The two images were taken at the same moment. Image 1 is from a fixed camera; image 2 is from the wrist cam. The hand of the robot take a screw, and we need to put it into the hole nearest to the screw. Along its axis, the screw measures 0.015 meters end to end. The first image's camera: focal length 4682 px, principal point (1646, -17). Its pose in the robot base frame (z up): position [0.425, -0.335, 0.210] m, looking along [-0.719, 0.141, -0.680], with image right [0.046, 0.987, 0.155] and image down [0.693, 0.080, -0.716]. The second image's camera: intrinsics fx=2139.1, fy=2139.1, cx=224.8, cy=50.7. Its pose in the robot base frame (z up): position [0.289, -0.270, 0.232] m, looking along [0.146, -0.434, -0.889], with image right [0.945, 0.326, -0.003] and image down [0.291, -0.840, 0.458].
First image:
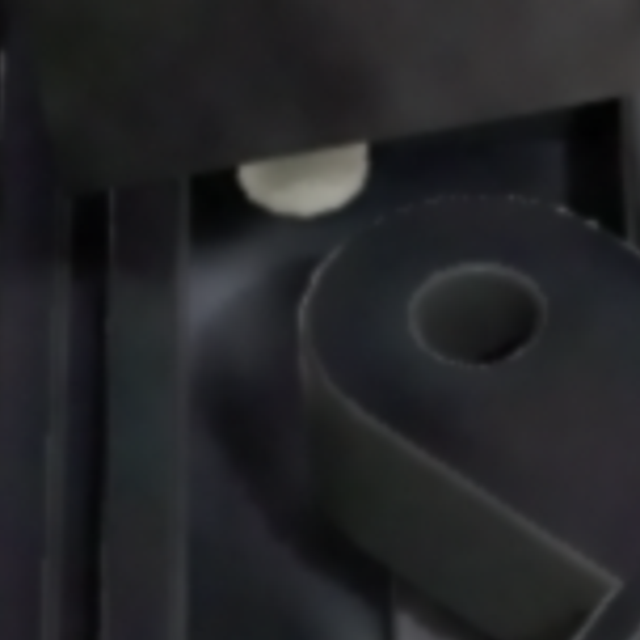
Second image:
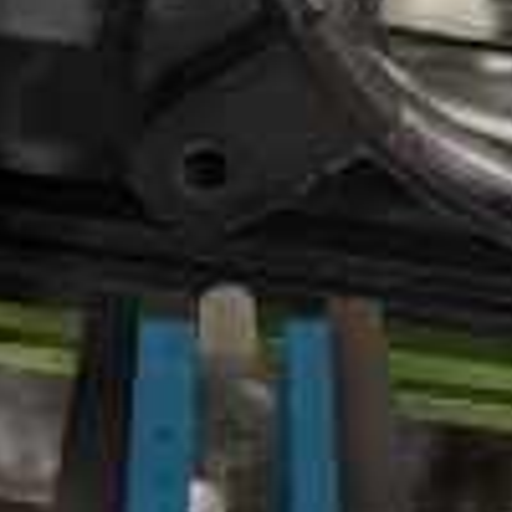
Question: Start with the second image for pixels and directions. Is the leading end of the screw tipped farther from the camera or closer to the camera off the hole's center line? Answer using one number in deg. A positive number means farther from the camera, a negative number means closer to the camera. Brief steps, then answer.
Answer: If it were straight, the screw would be seen about 34° from end-on
It's seen about 34° from end-on
Its back end leans 34 - 34 = 0°
Answer: 0
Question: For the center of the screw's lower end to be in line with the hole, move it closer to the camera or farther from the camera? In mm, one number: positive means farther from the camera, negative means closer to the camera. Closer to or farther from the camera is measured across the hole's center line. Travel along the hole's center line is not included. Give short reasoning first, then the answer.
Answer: The second image: leading end at (227, 303), hole at (205, 170)
The first image: leading end at (303, 177), hole at (477, 314)
Let g be the gap along the axis, d the offset away from the second image's camera, and s the offset to the right in the second image
s ≈ 1.8 mm
In the second image it looks 10.0 mm out along the axis: 0.51 g + 0.86 d - 0.01 s = 10.0
In the first image it looks 4.6 mm out along the axis: 0.67 g - 0.13 d - 0.73 s = 4.6
Solving: g = 9.9 mm, d = 5.8 mm
Answer: -5.8
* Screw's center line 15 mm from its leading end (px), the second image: (228, 425)
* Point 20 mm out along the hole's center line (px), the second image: (201, 314)
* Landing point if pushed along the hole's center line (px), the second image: (227, 232)
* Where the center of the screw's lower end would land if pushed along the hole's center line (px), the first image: (315, 383)
